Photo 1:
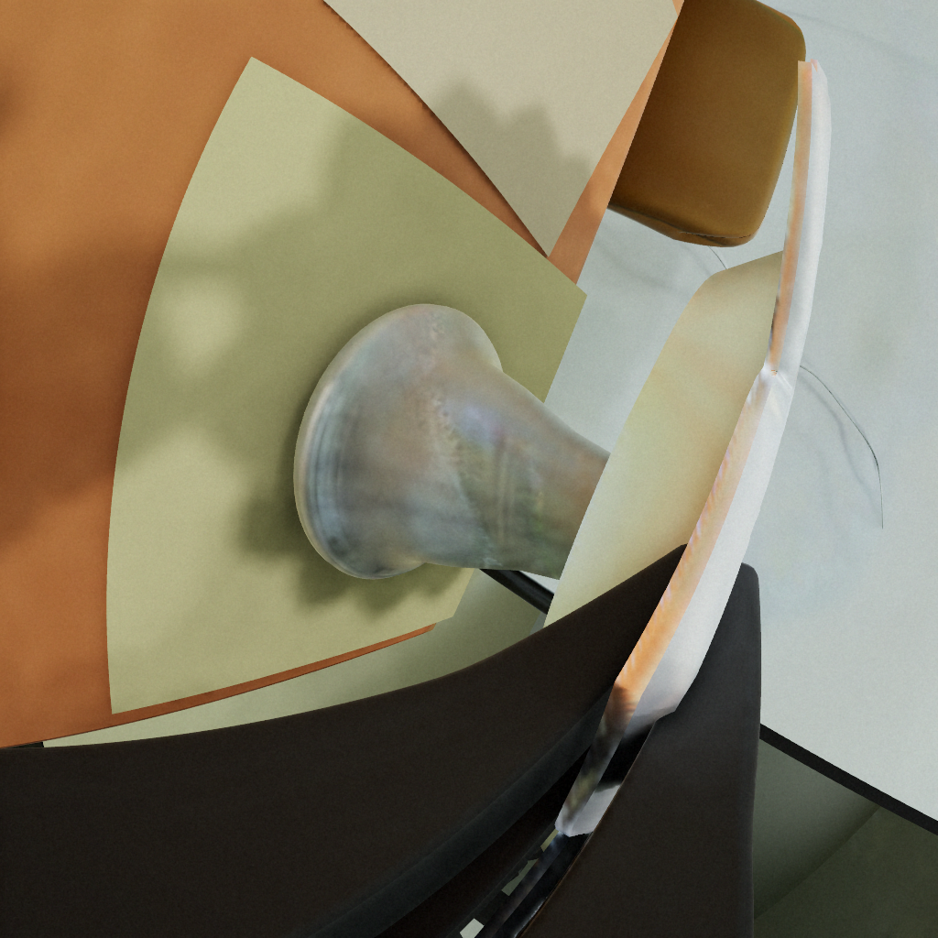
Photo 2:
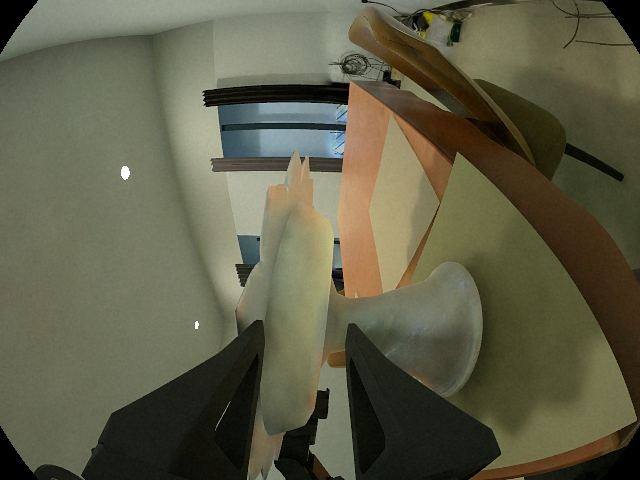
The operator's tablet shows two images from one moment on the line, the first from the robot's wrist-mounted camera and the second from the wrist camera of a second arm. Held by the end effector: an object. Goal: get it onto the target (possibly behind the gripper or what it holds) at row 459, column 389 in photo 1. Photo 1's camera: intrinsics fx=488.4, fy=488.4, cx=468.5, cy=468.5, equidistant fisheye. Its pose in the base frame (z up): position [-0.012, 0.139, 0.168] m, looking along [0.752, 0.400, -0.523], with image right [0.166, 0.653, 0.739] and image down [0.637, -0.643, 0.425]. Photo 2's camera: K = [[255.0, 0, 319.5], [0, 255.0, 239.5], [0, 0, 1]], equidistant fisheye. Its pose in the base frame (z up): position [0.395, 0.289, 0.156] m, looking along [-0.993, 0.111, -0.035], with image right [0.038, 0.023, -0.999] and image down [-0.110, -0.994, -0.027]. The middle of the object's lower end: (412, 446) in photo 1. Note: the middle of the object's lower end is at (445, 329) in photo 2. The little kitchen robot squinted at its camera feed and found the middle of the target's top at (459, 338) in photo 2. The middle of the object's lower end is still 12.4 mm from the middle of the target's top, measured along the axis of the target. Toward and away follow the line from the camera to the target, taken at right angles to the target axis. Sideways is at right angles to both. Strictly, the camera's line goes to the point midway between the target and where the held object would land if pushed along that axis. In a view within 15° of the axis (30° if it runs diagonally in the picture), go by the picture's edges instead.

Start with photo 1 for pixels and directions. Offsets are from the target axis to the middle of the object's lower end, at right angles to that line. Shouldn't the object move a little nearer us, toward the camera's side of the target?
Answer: No
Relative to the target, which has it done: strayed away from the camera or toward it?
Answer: toward
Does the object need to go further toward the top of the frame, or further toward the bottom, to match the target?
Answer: Further toward the bottom
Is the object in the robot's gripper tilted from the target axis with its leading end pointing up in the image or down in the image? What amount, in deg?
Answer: down, 6 degrees
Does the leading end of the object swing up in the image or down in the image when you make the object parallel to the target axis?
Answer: up
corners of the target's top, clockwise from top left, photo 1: (251, 54), (588, 295), (453, 617), (111, 715)
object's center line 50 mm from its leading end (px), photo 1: (492, 478)
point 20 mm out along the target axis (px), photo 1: (414, 476)
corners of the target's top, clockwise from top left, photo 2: (456, 150), (637, 421), (428, 474), (397, 307)
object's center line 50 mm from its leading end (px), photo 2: (401, 328)
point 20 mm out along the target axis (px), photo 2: (442, 340)
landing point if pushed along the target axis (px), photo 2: (455, 328)
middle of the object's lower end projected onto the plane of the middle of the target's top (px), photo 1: (395, 436)
